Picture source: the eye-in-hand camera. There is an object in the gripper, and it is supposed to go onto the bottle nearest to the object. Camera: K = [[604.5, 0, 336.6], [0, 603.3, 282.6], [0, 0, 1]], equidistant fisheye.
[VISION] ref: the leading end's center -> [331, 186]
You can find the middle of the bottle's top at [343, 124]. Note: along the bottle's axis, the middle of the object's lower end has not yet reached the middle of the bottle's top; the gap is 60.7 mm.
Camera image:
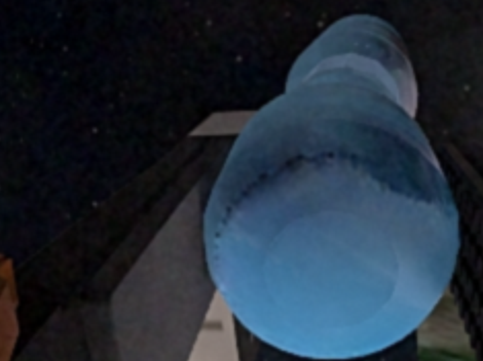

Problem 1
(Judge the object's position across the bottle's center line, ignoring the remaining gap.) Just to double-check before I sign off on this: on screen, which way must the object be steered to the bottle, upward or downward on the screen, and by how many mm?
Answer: Downward, 4 mm

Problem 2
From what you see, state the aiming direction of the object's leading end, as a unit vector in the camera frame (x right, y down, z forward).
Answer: [0.00, -0.50, 0.86]

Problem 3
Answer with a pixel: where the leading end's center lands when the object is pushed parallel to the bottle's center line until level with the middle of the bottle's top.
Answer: [351, 111]

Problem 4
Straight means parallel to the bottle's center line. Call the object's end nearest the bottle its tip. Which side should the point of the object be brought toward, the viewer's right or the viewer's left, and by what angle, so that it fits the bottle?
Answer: The viewer's right, 5°

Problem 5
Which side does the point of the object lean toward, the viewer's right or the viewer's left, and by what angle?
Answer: The viewer's left, 5°

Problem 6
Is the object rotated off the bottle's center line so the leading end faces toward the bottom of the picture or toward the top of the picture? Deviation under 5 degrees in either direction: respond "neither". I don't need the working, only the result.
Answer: neither

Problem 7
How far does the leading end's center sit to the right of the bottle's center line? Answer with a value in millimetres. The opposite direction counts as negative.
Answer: 2

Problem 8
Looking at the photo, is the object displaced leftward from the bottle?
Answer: No
